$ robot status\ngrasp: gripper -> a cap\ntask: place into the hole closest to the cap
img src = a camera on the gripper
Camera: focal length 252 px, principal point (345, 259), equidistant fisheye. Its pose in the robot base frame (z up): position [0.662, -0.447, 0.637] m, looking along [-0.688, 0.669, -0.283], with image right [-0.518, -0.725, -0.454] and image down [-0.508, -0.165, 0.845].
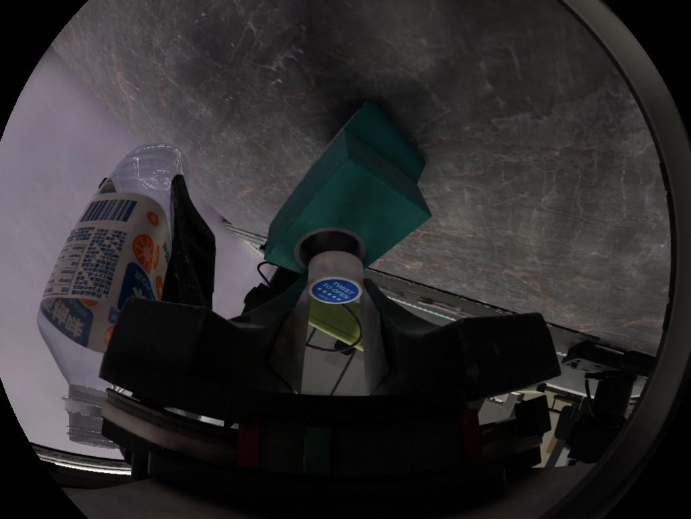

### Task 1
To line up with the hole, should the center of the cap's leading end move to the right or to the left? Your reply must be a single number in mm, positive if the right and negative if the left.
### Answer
-2.8

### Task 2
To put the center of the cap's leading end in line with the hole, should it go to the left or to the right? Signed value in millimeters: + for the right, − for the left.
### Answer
-2.8

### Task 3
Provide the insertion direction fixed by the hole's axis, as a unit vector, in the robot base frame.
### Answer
[0.00, 0.60, -0.80]

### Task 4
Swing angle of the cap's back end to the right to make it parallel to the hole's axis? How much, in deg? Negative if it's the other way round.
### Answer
4

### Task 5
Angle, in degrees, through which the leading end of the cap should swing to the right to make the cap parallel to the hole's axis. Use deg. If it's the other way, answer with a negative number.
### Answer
-4

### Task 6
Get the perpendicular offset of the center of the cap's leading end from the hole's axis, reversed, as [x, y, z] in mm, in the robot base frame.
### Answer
[10.8, -2.7, -2.0]

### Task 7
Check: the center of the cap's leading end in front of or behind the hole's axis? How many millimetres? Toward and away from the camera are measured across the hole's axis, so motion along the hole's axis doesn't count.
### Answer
10.9 mm behind

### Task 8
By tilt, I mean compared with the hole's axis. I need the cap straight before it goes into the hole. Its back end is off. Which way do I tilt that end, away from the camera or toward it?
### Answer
Toward the camera.

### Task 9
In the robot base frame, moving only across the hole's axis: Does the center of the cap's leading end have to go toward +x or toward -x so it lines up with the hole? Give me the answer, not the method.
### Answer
+x
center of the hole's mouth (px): (330, 253)
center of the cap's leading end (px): (335, 267)
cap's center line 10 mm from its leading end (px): (335, 282)
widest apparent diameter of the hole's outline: 63 px
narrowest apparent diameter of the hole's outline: 41 px
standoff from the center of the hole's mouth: 1.5 mm
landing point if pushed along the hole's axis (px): (335, 265)
